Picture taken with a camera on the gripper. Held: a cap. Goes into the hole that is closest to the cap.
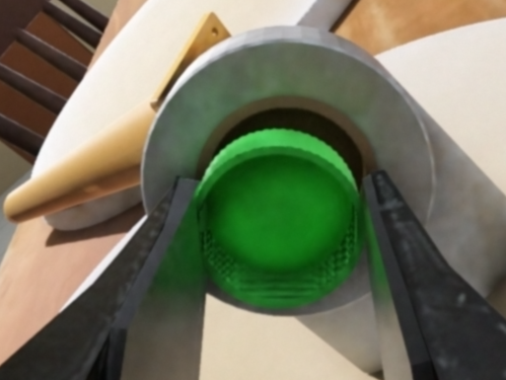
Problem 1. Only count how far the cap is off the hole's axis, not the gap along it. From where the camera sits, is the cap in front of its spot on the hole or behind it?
behind
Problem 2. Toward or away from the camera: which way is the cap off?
Away from the camera
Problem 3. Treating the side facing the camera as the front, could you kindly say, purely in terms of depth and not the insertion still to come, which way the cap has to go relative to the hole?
Toward the front
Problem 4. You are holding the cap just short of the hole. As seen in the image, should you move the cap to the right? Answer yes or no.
Yes
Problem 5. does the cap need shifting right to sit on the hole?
yes
